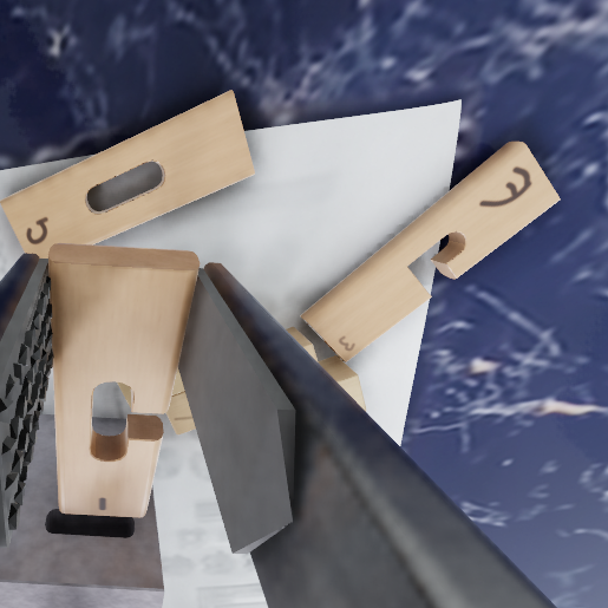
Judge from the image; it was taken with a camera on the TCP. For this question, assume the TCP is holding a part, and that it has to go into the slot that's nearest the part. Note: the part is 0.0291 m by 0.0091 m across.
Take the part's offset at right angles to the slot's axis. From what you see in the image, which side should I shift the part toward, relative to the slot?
The left
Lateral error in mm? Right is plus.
4 mm
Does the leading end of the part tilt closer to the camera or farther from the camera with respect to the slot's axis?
Farther
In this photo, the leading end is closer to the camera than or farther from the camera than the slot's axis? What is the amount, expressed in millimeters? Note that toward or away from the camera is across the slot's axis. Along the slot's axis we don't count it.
Closer, 2 mm
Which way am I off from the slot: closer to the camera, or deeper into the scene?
Closer to the camera.
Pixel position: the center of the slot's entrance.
(90, 522)
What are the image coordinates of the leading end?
(102, 503)
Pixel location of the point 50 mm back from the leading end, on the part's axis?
(111, 399)
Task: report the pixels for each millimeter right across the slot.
2.9
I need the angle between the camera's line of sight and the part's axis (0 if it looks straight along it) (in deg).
30.0 degrees
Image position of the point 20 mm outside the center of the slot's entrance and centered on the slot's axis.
(92, 477)
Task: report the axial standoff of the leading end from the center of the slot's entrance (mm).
11 mm
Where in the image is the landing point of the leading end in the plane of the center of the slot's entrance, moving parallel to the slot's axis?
(101, 528)
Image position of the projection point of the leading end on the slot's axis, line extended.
(91, 498)
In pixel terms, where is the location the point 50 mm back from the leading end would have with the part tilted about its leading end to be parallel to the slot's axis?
(111, 369)
